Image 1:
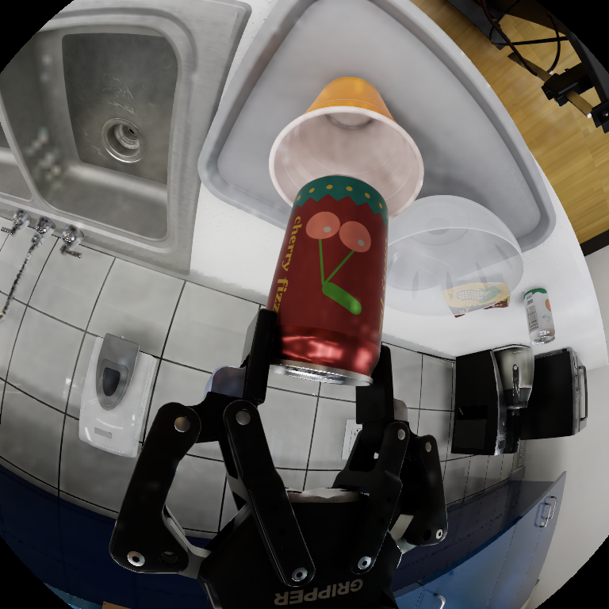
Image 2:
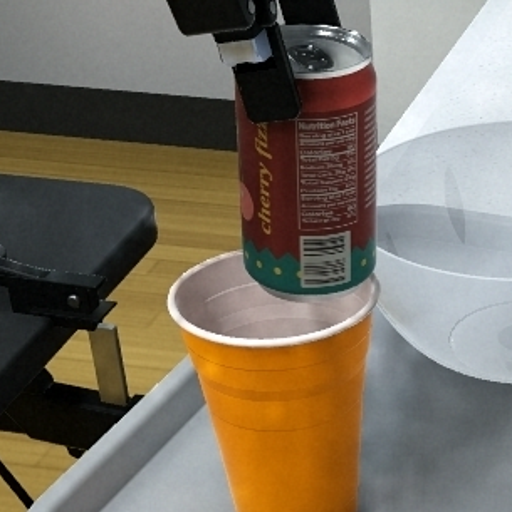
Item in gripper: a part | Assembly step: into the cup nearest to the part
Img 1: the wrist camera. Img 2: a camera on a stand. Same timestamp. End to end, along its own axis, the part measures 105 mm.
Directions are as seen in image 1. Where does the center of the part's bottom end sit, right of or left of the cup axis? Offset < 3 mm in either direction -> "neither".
neither

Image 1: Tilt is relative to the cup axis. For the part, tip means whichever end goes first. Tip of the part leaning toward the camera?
Yes

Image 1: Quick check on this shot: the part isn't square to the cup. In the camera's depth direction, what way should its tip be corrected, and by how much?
Away from the camera, 3°

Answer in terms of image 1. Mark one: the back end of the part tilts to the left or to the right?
left

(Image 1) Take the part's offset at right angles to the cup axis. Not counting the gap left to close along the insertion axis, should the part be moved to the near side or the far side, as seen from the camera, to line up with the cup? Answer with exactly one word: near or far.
near

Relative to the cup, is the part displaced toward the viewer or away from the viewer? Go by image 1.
Away from the viewer

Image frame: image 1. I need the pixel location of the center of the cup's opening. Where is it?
[345, 177]

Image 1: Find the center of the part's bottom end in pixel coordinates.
[342, 201]

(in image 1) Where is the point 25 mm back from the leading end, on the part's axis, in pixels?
[337, 233]

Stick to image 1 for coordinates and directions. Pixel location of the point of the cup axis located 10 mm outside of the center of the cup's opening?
[344, 188]

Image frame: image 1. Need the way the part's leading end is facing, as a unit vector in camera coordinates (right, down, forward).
[0.18, -0.92, 0.34]

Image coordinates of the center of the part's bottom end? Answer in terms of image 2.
[310, 277]

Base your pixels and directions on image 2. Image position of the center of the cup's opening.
[274, 290]

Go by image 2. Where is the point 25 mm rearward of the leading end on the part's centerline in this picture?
[309, 226]

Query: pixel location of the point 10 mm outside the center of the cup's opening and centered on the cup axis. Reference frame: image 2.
[272, 270]

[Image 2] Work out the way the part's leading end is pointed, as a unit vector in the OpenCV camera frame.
[-0.07, 0.82, 0.58]

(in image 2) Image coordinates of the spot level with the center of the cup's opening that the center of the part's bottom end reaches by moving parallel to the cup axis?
[311, 286]

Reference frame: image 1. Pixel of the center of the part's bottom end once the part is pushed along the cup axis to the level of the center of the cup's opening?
[342, 197]

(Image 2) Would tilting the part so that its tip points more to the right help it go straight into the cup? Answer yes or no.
yes
